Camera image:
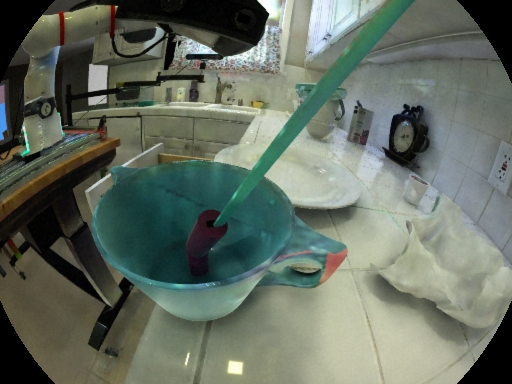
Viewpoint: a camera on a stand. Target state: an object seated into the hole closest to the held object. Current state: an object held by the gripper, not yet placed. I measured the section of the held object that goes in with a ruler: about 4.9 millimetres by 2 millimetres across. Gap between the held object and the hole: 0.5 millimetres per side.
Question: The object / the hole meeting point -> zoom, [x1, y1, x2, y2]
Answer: [170, 170, 270, 270]
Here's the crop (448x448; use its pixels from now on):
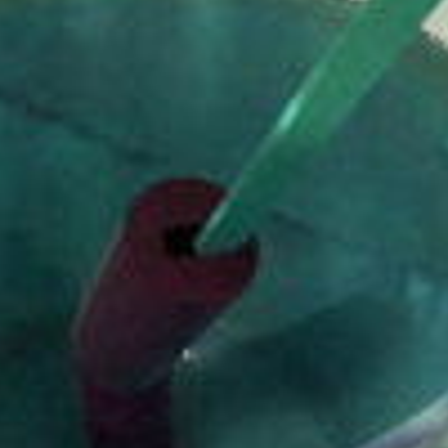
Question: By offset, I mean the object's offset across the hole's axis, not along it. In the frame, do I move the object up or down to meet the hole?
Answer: up
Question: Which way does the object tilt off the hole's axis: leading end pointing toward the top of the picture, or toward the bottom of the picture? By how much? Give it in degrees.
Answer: up, 1°
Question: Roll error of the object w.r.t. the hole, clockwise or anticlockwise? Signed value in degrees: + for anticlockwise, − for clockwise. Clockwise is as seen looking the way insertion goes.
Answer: 3
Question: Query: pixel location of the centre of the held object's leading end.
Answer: [216, 246]
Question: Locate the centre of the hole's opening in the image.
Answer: [193, 240]
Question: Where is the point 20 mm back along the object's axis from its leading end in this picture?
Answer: [295, 148]
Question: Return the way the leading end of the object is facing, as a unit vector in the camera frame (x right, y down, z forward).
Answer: [-0.46, 0.51, 0.73]
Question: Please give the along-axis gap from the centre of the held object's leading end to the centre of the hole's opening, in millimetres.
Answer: 2.4 mm
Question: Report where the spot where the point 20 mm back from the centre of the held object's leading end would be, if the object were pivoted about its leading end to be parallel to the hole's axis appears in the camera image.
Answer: [295, 146]
